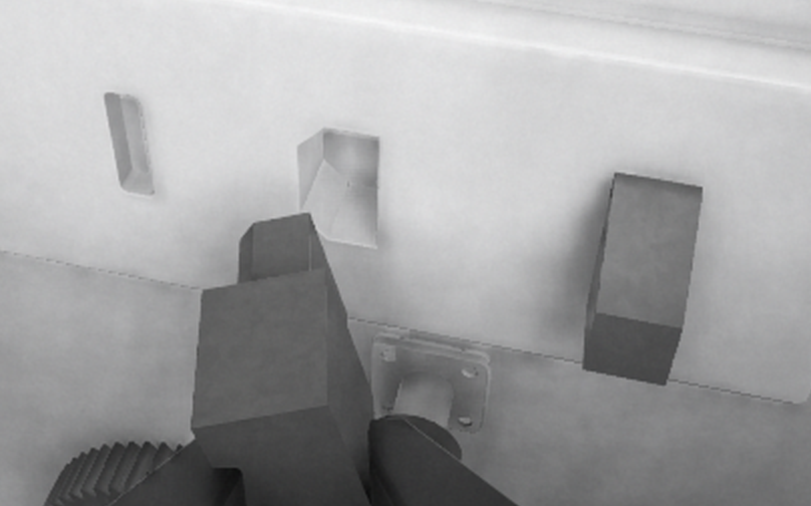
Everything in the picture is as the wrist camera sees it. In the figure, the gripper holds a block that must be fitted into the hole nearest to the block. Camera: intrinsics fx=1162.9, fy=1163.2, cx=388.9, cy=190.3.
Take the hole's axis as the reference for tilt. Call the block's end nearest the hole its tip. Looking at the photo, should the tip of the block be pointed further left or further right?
It should be pointed further right.
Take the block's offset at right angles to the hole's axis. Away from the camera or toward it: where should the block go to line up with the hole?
Away from it
